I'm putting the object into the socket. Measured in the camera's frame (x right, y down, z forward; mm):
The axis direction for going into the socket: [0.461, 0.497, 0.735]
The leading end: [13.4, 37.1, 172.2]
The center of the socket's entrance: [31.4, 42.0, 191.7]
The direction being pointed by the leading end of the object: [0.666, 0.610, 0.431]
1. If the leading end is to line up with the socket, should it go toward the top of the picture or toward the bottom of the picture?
Up
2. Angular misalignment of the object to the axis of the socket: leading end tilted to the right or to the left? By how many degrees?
16° right
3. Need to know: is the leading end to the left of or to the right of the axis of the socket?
Left
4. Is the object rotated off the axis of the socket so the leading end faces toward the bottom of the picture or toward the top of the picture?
Down
